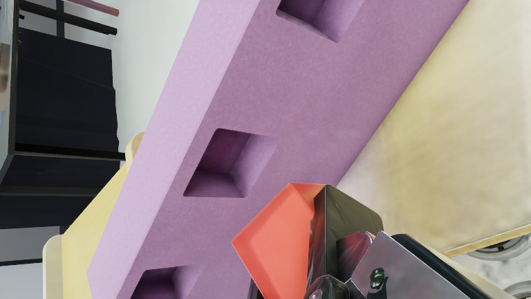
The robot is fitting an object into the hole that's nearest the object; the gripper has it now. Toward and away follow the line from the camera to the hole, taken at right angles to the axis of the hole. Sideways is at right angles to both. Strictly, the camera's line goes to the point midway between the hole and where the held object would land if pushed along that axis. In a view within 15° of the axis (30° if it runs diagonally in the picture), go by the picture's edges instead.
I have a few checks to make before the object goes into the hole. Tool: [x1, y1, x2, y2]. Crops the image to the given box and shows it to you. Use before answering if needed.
[110, 20, 380, 290]
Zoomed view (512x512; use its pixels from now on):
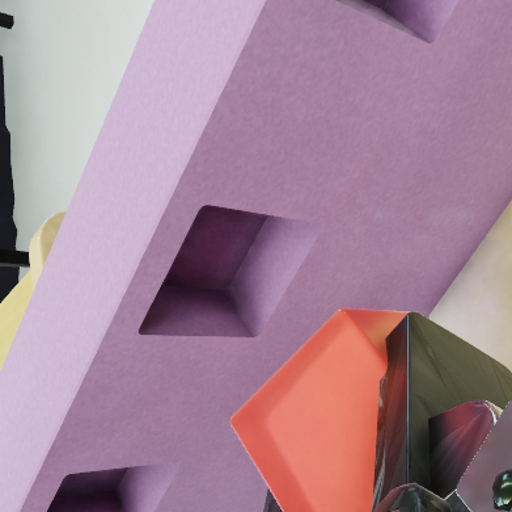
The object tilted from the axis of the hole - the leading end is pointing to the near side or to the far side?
near side
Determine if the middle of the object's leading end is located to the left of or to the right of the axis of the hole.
right
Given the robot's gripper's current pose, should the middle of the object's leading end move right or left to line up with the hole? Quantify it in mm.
5 mm left
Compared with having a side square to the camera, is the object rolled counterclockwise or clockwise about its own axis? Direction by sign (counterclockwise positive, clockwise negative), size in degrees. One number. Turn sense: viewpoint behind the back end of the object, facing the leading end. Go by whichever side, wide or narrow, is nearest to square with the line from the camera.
26
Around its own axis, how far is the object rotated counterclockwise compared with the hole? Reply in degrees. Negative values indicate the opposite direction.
-10
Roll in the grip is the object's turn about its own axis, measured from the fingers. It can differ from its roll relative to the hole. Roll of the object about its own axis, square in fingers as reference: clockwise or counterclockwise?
clockwise
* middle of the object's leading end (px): (325, 361)
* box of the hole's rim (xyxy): [136, 203, 325, 337]
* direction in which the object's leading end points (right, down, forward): [-0.54, -0.72, 0.45]
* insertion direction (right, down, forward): [-0.48, -0.60, 0.63]
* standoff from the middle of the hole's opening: 29 mm
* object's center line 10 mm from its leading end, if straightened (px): (355, 403)
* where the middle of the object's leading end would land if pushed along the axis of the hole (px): (254, 263)
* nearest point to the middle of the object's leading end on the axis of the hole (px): (301, 379)
